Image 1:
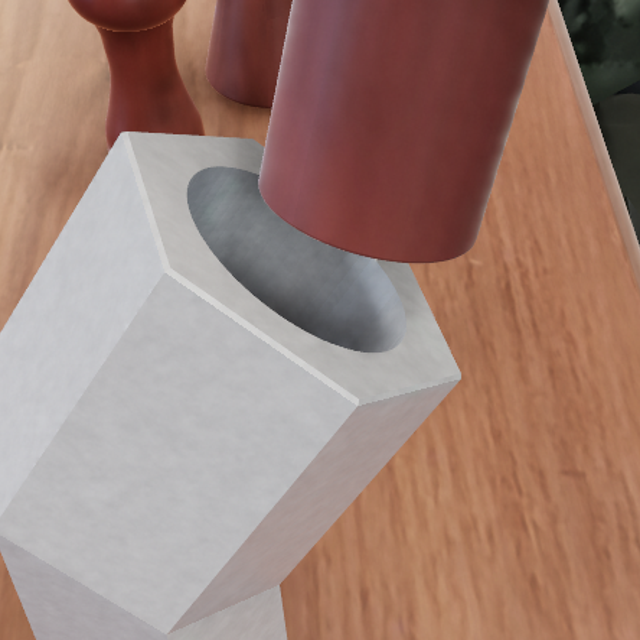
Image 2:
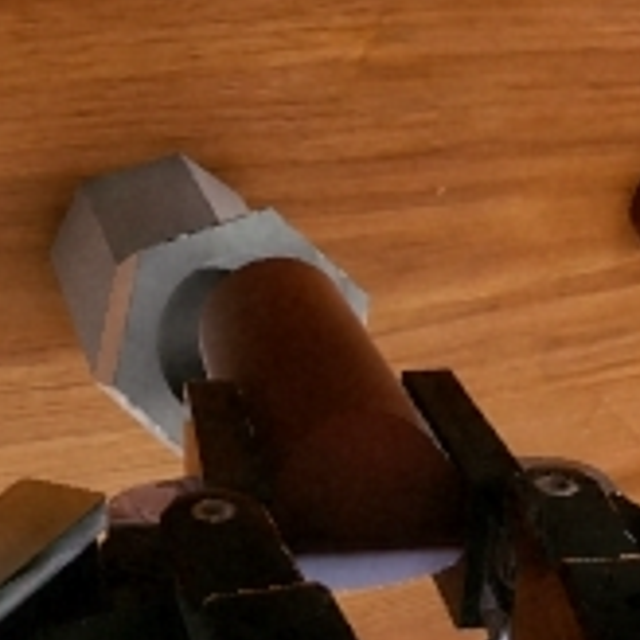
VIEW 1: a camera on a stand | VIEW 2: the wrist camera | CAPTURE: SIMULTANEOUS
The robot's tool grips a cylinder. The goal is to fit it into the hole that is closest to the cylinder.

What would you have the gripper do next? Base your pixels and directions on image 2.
Tilt the cylinder's tail end 3° right and 22° up in the image, pivoting on its leading end. Move the cylinder 3.0 mm left and 2.2 mm down in the image. Then push it straight in.
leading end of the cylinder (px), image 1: [368, 209]
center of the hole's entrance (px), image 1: [301, 257]
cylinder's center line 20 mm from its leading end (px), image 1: [409, 43]
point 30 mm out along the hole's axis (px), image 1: [444, 64]
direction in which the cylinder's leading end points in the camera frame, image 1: [-0.26, 0.76, 0.60]
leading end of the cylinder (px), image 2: [274, 329]
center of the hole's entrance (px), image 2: [244, 342]
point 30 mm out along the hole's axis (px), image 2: [282, 341]
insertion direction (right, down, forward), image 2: [-0.05, 0.13, 0.99]
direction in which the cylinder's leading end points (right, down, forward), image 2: [0.01, -0.25, 0.97]
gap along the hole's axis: 11.5 mm
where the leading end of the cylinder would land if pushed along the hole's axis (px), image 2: [260, 330]
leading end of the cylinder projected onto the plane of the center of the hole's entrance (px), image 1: [316, 278]
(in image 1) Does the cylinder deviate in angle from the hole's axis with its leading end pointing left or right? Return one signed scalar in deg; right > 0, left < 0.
+22
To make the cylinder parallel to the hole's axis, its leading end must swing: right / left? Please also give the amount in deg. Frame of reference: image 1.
left, 22°
